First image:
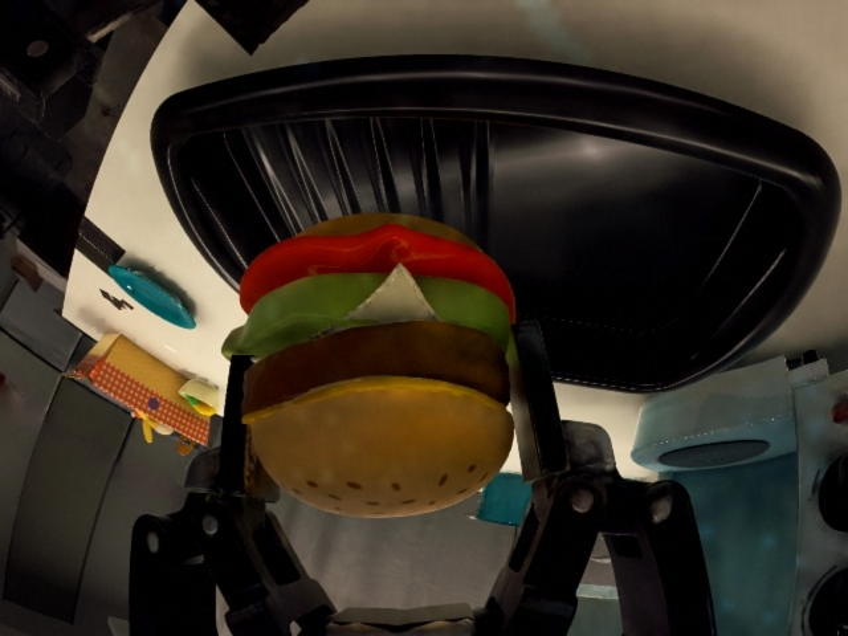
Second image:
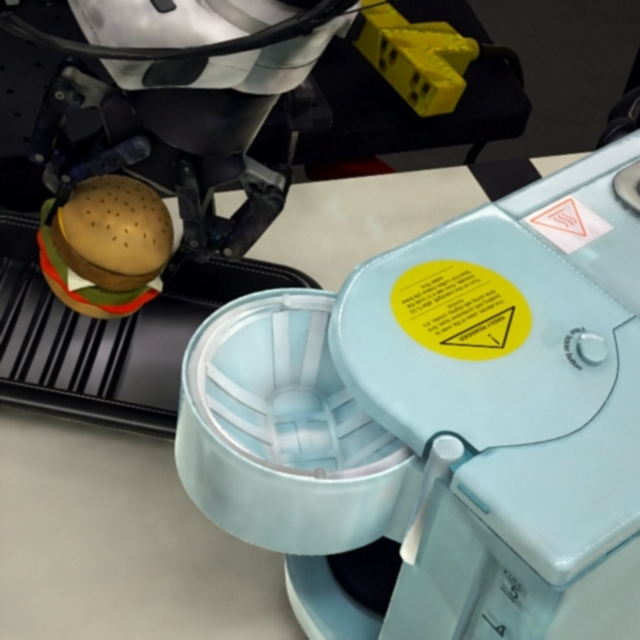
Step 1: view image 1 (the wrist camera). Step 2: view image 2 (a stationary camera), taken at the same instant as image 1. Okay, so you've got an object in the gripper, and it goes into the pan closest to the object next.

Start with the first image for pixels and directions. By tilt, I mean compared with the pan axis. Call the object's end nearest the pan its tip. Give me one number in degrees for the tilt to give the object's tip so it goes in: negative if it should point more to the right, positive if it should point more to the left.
-18°
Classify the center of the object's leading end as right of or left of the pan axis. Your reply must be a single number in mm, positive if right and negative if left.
-24.6
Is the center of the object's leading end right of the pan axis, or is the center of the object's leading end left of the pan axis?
left
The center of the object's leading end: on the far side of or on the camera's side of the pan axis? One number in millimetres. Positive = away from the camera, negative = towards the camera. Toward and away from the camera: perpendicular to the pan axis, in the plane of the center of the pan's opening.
-8.6
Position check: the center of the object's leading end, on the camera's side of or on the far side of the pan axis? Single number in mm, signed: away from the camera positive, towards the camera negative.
-8.6
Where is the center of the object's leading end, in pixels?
(380, 291)
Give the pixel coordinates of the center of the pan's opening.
(462, 282)
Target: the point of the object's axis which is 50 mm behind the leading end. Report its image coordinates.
(386, 459)
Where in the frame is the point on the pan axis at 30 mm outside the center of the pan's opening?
(443, 358)
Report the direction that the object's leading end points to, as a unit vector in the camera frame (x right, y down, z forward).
[-0.08, -0.88, 0.47]
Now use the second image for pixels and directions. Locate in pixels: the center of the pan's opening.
(121, 318)
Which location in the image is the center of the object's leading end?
(93, 272)
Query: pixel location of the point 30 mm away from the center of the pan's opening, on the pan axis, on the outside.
(124, 282)
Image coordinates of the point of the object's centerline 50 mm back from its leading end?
(121, 221)
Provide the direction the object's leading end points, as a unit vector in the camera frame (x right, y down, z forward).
[-0.42, 0.55, 0.72]
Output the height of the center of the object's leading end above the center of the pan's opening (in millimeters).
18.5 mm
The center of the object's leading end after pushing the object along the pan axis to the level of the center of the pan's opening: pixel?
(92, 294)
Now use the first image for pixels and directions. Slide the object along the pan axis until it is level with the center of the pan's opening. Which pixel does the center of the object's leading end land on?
(397, 246)
